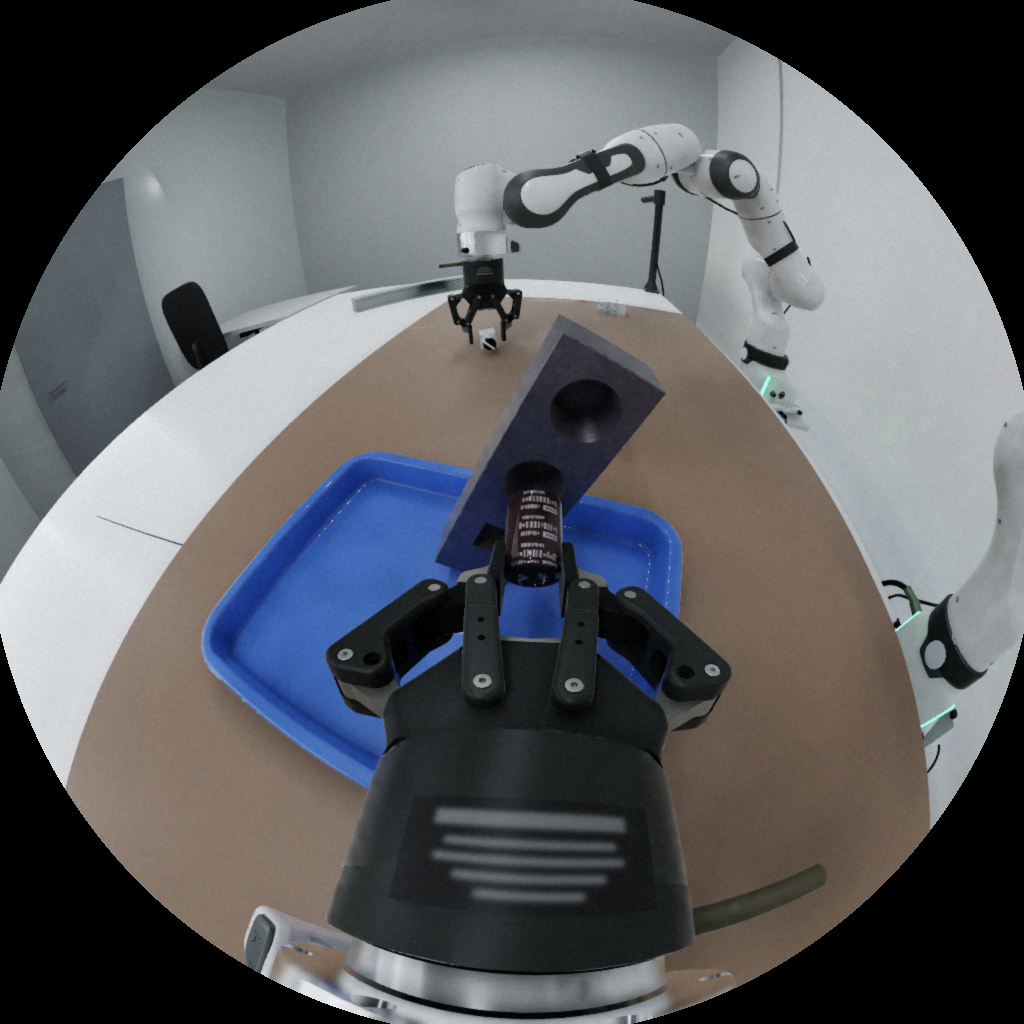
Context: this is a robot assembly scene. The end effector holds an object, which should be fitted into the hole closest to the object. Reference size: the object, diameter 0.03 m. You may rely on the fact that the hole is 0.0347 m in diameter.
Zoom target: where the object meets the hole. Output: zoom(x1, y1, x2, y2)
zoom(460, 400, 650, 590)
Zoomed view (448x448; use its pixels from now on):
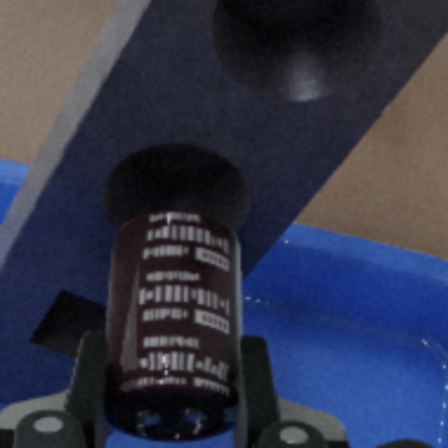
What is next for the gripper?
Tilt the object's back end 12° towards the camera, pivoting on its leading end. Move the object 7.6 mm towards the camera. Then guide it straight in.
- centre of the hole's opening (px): [176, 203]
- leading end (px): [176, 245]
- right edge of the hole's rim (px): [249, 206]
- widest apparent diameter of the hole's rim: 148 px
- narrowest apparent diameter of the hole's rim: 112 px
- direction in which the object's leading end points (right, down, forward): [0.06, -0.83, 0.55]
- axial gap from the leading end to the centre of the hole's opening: 6.4 mm
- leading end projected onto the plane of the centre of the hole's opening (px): [177, 227]
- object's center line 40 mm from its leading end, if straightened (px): [169, 380]
